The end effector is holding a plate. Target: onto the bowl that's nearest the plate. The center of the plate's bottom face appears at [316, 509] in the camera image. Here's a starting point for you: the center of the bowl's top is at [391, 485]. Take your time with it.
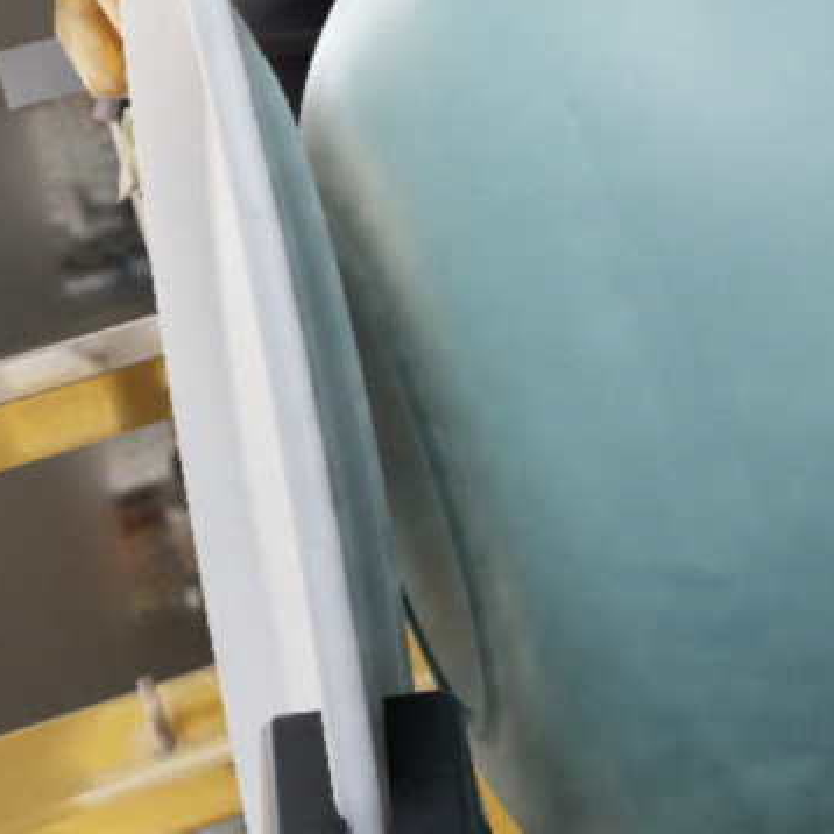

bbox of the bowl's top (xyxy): [305, 220, 490, 750]
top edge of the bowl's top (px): [308, 223]
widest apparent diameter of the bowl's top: 557 px
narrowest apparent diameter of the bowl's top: 79 px
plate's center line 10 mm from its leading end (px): [244, 522]
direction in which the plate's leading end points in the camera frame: [0.97, -0.16, 0.20]
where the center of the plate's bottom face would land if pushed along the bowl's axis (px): [387, 486]
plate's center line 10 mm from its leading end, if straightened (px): [247, 531]
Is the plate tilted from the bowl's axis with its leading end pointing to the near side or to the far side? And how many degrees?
1° to the far side
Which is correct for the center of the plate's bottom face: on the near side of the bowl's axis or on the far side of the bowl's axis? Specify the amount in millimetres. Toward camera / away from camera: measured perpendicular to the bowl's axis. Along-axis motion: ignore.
Hard to tell from this view: probably between 3.0 mm to the near side and 7.0 mm to the far side. A closer look or another angle would help.
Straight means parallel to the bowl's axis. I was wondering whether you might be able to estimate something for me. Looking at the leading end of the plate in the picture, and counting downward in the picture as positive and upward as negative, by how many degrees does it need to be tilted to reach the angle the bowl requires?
-8°
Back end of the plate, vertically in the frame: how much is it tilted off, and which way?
8°, up
